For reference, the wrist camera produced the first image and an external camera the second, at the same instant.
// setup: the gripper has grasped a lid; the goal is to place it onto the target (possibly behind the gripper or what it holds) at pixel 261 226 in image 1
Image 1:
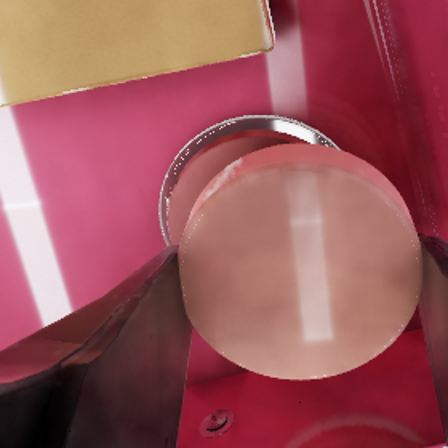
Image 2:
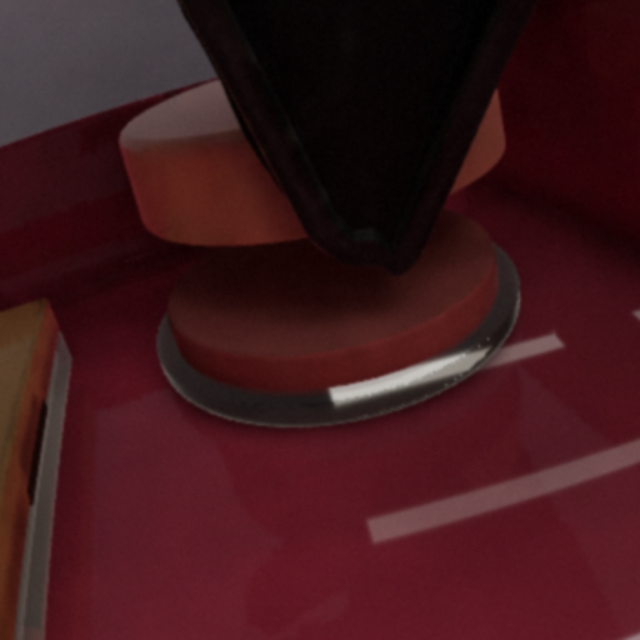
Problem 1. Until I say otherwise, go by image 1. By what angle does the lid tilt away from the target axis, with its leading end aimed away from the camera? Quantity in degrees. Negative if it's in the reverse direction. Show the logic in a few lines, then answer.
If it were straight, the lid would be seen about 28° from end-on
It's seen about 27° from end-on
Its rear end leans 28 - 27 = 1° closer to the camera, so its leading end points farther from the camera
So: 1
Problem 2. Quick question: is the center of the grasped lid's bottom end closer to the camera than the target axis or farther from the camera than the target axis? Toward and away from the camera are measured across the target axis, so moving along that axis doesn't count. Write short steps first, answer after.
Image 1: leading end at (300, 254), target at (261, 226)
Image 2: leading end at (320, 165), target at (326, 261)
Let g be the gap along the axis, d the offset away from image 1's camera, and s the offset to the right in image 1
s ≈ 9.9 mm
In image 1 it looks 5.6 mm out along the axis: 0.43 g + 0.9 d - 0.06 s = 5.6
In image 2 it looks 14.5 mm out along the axis: 0.91 g - 0.03 d + 0.4 s = 14.5
Solving: g = 11.6 mm, d = 1.3 mm
So: Farther
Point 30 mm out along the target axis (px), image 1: (255, 286)
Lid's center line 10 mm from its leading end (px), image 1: (300, 274)
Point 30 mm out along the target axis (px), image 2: (281, 57)
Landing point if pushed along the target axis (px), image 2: (334, 234)
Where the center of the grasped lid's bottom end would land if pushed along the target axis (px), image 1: (299, 233)
